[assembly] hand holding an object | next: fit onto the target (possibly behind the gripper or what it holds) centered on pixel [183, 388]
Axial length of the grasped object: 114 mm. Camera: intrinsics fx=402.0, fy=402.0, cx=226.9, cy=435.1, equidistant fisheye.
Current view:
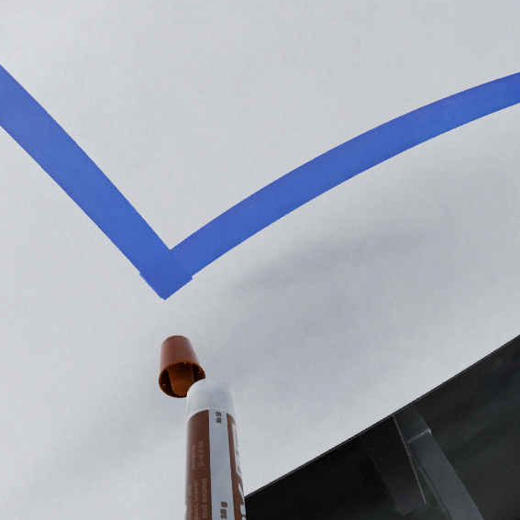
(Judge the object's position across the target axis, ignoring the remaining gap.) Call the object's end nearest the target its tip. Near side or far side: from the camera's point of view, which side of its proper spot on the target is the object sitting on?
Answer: Near side
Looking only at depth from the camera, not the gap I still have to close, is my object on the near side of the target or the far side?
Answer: It's on the near side.
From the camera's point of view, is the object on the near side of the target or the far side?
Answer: The near side.
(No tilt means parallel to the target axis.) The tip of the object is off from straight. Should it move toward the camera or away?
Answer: toward
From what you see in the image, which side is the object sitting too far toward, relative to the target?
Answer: The right
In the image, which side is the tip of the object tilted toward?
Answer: Right
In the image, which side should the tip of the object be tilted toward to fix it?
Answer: Left
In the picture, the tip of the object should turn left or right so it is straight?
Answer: left
